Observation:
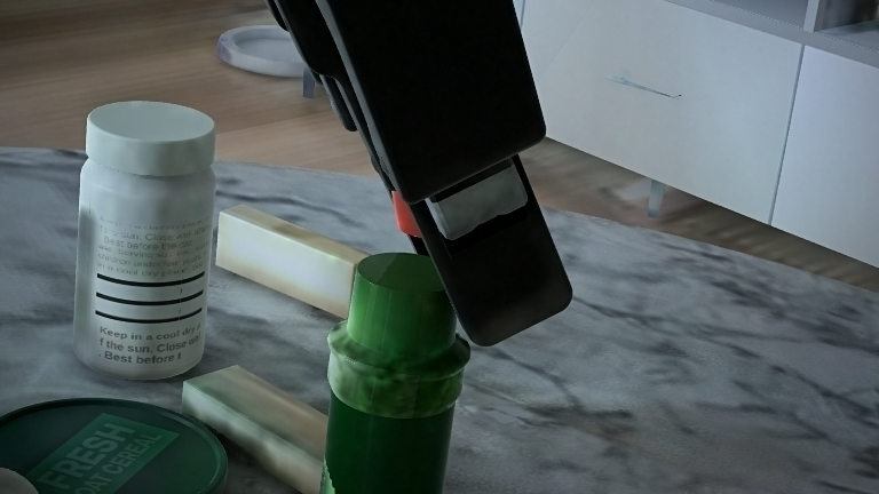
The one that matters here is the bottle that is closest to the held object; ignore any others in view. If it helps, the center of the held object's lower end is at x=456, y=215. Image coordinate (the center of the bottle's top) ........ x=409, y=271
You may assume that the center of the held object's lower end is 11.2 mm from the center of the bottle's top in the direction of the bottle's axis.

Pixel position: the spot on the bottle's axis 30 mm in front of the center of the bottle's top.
x=426, y=125

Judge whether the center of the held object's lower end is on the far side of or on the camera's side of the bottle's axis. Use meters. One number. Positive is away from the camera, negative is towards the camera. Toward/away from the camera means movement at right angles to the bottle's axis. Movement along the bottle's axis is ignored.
+0.0039

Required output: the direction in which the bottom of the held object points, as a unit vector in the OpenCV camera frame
[0.14, 0.91, 0.39]

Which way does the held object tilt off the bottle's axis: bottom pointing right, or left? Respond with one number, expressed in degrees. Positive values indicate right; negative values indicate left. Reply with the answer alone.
+15

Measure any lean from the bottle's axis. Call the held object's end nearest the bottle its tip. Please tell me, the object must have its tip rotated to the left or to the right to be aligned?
To the left.

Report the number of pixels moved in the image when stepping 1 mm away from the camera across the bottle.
1.9

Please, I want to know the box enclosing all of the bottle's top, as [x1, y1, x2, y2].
[356, 251, 460, 292]

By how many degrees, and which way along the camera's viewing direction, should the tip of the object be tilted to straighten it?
2° toward the camera

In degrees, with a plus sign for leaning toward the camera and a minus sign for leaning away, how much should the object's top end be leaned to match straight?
-2°

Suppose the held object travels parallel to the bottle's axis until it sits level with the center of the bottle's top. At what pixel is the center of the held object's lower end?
x=450, y=269
